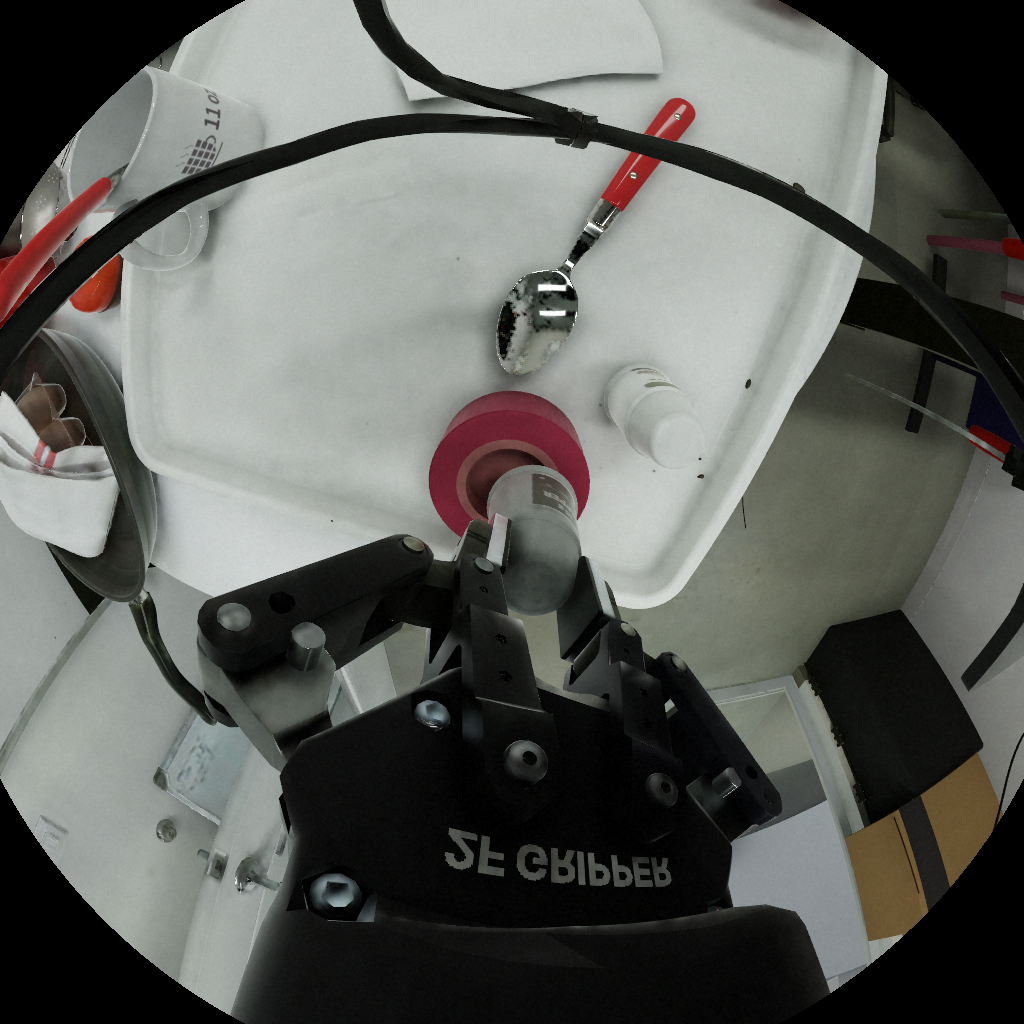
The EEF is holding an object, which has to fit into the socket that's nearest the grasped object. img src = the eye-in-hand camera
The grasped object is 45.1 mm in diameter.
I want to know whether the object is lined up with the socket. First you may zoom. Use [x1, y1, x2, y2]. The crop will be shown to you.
[350, 380, 690, 720]
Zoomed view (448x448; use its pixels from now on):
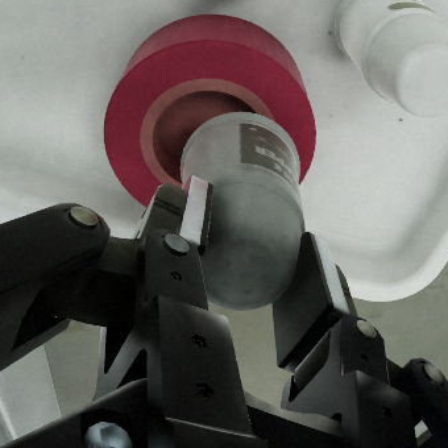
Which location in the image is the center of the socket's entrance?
(209, 143)
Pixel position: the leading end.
(240, 168)
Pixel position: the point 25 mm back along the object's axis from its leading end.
(240, 195)
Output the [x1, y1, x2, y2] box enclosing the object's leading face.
[180, 111, 298, 221]
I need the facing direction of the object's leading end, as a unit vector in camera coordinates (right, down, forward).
[0.04, -0.38, 0.93]
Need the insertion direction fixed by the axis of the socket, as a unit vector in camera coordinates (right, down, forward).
[0.03, -0.53, 0.85]
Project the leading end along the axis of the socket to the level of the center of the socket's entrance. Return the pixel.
(239, 147)
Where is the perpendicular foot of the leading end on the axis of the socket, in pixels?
(207, 164)
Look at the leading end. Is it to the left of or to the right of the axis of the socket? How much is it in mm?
right, 12.4 mm
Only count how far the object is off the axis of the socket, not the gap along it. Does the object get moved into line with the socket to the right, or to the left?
left
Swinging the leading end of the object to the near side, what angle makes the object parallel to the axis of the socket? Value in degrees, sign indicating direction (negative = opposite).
10
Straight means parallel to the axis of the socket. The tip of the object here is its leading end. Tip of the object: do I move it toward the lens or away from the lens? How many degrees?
Toward the lens, 10°
